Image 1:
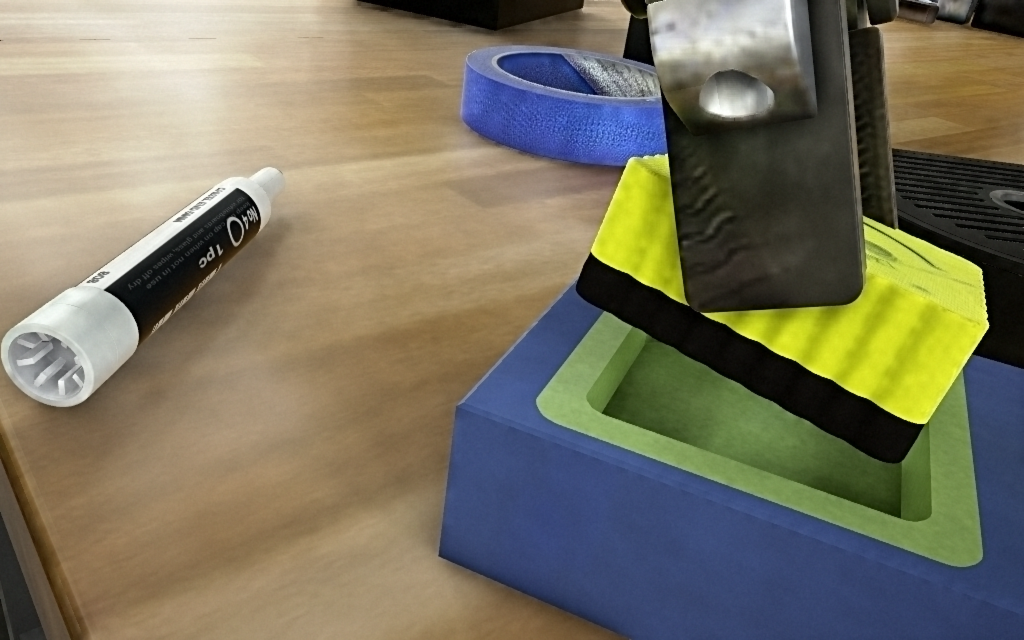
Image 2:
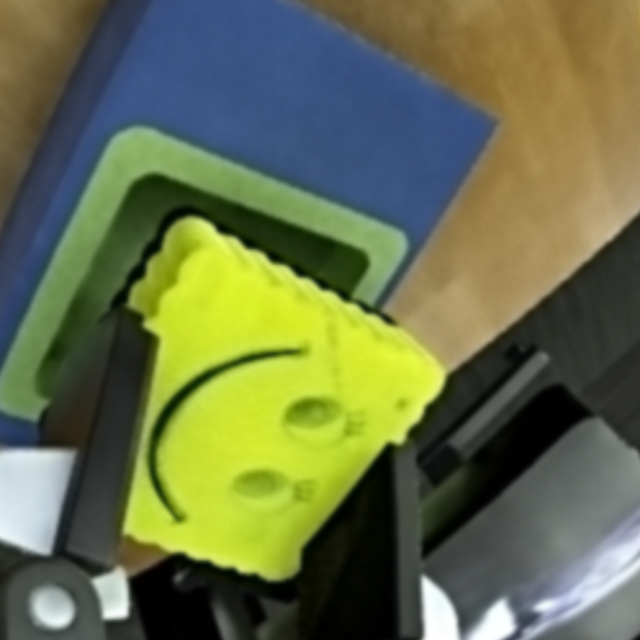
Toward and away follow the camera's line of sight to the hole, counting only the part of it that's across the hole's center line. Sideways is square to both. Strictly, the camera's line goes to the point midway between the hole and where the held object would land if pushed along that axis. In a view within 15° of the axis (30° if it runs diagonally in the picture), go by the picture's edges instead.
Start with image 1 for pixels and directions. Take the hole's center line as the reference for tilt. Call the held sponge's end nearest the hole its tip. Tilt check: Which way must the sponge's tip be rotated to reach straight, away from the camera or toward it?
The tip must be rotated 9.0° away from the camera.

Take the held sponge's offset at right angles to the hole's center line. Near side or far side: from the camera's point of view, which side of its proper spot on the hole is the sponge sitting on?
Near side

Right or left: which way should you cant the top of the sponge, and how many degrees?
Left, 9.4 degrees

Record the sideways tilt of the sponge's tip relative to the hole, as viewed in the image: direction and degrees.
Left, 9.4°

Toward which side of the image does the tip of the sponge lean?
Left

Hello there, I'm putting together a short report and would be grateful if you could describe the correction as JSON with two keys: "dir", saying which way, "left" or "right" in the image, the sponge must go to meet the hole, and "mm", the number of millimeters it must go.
{"dir": "right", "mm": 4.0}
